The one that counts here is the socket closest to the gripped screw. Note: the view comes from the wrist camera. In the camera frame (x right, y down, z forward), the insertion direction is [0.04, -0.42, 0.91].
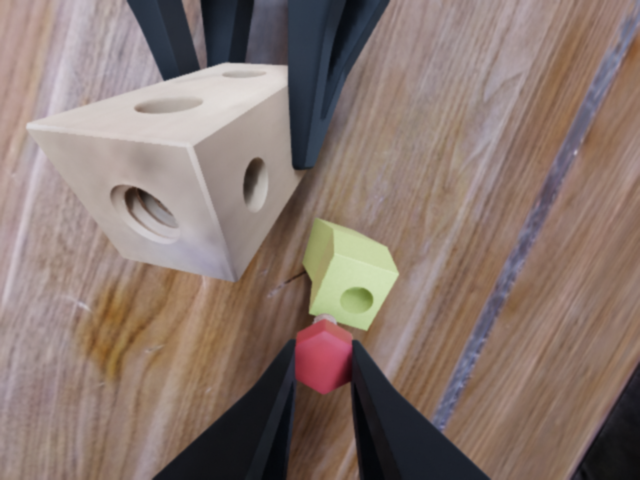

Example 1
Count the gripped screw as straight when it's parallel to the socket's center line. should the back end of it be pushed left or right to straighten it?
left
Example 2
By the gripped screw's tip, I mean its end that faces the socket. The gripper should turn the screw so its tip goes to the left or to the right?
So the tip goes to the right.
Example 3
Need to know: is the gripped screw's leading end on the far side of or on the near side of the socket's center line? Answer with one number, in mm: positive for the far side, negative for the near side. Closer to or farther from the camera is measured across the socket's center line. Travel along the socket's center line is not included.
+10.1
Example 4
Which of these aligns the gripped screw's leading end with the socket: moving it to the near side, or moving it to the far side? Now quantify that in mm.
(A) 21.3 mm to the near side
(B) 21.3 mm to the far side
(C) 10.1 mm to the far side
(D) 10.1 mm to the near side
D
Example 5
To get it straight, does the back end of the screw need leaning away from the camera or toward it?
Away from the camera
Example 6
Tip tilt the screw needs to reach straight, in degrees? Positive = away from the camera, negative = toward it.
-18.1°
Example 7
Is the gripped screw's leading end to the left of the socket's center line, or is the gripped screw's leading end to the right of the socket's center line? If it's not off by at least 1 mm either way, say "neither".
Left
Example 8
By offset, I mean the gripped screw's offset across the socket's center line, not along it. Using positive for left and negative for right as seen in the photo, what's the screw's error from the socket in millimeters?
+16.6 mm
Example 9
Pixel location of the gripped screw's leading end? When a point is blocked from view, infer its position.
(324, 324)
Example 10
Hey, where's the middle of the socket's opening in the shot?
(356, 300)
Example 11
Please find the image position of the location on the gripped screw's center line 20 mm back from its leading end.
(324, 345)
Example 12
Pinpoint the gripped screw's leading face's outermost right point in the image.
(336, 323)
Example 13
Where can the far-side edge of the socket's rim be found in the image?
(356, 313)
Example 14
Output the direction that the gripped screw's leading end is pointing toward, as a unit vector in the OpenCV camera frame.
[0.03, -0.12, 0.99]
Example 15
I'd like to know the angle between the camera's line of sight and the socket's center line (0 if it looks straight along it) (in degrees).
38.7
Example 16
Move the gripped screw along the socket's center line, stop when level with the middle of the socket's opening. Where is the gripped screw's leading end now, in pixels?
(324, 317)
